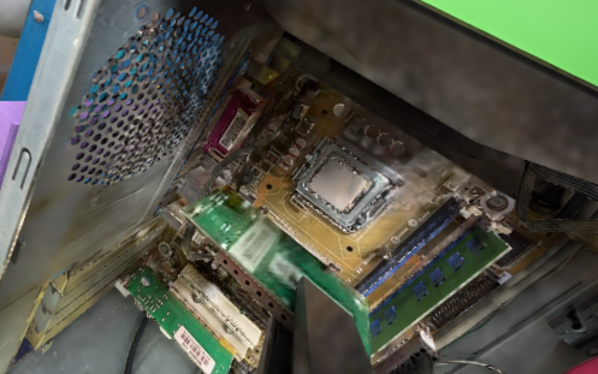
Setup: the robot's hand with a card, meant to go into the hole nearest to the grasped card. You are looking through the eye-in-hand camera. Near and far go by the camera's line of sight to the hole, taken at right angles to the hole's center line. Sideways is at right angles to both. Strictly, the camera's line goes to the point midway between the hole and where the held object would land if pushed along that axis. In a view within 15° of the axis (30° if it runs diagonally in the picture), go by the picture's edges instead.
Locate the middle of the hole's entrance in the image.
(124, 138)
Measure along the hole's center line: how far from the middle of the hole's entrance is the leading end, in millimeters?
61.7 mm
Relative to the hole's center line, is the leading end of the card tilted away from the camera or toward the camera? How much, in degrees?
Away, 4°
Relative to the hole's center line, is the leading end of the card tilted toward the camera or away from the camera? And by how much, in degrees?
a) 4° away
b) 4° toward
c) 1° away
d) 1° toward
a
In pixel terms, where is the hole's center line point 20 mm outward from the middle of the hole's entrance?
(147, 158)
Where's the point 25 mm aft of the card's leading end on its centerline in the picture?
(238, 231)
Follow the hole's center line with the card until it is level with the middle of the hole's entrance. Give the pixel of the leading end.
(126, 134)
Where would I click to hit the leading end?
(203, 200)
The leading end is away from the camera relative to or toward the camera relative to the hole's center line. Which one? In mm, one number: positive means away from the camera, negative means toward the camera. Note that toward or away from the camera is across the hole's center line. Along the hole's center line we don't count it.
-1.8
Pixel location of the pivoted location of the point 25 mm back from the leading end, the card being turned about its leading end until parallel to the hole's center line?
(239, 231)
